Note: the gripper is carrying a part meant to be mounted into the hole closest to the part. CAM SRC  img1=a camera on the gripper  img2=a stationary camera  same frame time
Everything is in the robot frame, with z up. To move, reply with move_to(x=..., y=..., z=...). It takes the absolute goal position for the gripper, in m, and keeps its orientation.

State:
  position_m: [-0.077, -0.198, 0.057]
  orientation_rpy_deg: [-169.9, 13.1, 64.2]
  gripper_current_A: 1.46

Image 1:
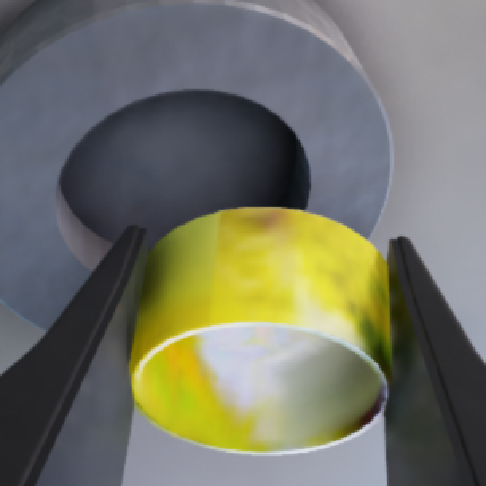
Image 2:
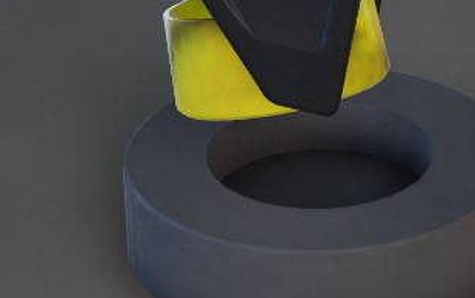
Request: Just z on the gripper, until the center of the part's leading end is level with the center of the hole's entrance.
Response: move_to(x=-0.077, y=-0.198, z=0.039)
